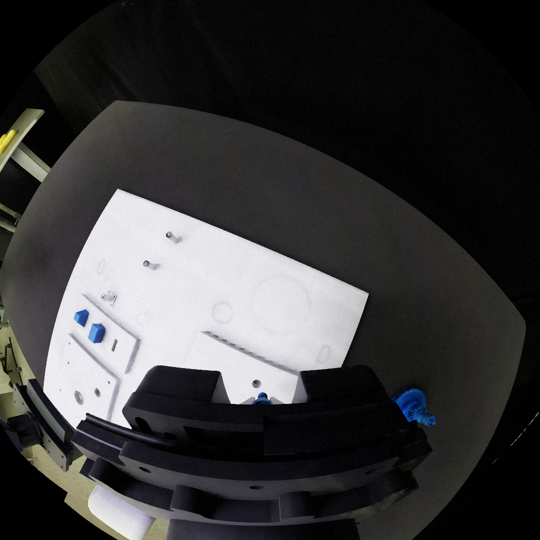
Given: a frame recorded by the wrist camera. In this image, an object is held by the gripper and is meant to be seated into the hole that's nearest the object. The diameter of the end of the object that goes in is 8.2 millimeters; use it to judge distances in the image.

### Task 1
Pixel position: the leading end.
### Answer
(262, 396)

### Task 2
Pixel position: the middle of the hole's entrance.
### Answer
(256, 384)

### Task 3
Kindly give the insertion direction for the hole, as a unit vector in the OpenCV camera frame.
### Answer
[-0.02, 0.24, 0.97]

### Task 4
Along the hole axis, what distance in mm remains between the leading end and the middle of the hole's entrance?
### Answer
Unclear from this far: about 31 to 54 mm. A closer look would settle it.

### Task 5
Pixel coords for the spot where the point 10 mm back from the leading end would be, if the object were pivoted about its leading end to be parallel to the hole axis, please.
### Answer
(262, 400)

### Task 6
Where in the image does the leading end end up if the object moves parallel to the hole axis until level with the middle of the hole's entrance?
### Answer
(263, 384)

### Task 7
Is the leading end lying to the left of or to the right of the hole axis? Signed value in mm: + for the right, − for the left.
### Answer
6.4

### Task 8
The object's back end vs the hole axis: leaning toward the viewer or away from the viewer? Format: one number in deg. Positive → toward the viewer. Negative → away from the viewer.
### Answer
2
